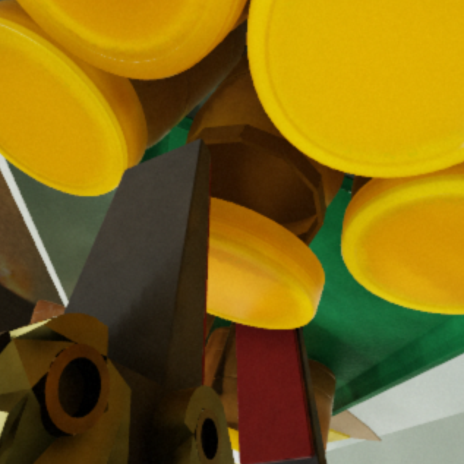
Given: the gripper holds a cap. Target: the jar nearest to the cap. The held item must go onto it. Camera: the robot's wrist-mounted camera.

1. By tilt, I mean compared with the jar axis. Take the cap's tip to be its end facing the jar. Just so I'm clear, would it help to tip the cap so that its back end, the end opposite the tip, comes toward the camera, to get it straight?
Yes

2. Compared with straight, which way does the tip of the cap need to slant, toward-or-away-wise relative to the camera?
Away from the camera

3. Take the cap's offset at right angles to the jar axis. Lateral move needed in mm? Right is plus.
-2.8 mm

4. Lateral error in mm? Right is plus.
2.8 mm

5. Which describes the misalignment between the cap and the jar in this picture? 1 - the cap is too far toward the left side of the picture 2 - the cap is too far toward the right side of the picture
2

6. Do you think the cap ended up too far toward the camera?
No

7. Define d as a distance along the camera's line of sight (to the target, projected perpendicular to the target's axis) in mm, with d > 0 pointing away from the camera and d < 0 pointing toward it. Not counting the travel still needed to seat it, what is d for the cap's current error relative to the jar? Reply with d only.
6.0

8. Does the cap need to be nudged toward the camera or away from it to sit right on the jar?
Toward it
